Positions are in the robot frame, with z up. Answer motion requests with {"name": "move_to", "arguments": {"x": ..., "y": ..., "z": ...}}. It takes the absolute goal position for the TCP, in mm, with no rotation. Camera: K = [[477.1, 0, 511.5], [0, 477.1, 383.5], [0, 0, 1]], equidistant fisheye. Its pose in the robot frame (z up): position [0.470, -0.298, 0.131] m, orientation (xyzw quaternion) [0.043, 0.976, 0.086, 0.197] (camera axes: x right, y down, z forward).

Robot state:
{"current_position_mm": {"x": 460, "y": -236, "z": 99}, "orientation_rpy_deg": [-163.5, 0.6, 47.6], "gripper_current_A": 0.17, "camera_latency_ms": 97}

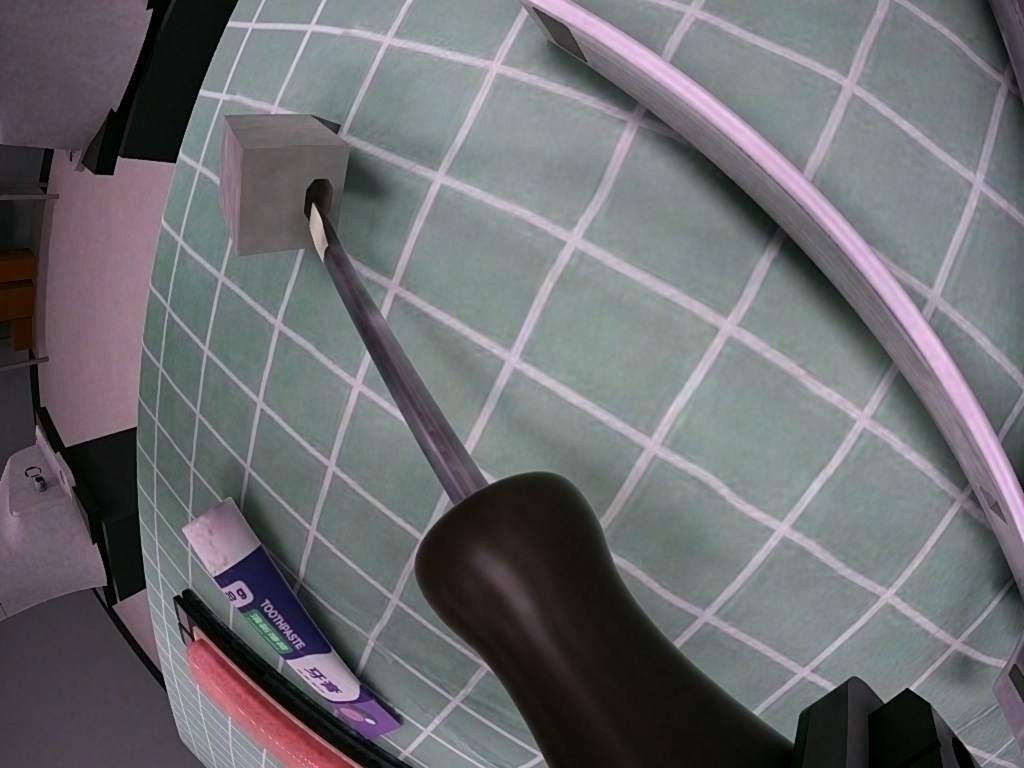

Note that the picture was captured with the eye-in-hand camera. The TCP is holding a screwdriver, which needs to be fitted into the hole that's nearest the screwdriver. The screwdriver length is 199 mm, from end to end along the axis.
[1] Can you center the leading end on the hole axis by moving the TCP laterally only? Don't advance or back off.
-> {"name": "move_to", "arguments": {"x": 457, "y": -238, "z": 98}}
